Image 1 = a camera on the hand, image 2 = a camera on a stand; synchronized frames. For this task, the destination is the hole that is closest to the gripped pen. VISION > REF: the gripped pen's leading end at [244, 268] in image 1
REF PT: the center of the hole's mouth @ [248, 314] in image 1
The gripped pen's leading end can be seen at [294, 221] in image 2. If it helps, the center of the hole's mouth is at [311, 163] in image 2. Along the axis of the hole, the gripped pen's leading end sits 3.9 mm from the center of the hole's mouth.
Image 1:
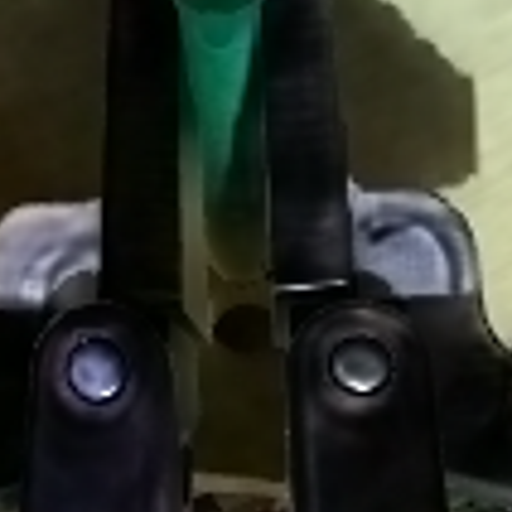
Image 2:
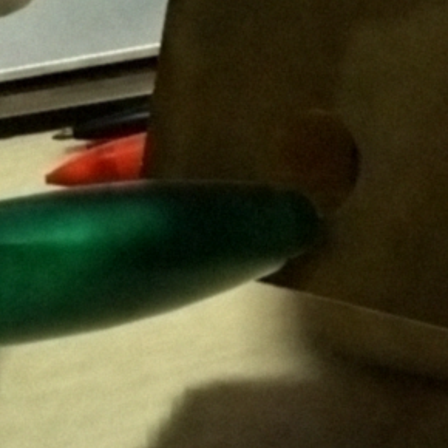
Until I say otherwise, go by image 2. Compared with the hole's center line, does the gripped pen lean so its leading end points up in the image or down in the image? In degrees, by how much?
5° up
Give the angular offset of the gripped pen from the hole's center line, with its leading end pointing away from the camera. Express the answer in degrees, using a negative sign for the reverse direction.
1
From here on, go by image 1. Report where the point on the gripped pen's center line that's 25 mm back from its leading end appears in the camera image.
[238, 212]
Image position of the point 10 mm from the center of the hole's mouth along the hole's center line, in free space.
[248, 300]
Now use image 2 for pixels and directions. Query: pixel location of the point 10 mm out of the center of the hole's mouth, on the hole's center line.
[266, 160]
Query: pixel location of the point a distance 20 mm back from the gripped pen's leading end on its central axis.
[197, 238]
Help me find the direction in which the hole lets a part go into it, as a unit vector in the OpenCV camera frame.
[0.52, 0.15, 0.84]
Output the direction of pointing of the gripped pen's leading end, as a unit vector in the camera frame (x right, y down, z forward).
[0.50, 0.07, 0.86]
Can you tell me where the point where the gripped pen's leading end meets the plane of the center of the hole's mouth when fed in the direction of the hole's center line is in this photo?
[311, 221]
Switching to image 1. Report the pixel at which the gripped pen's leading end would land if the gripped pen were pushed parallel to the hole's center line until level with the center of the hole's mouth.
[244, 274]
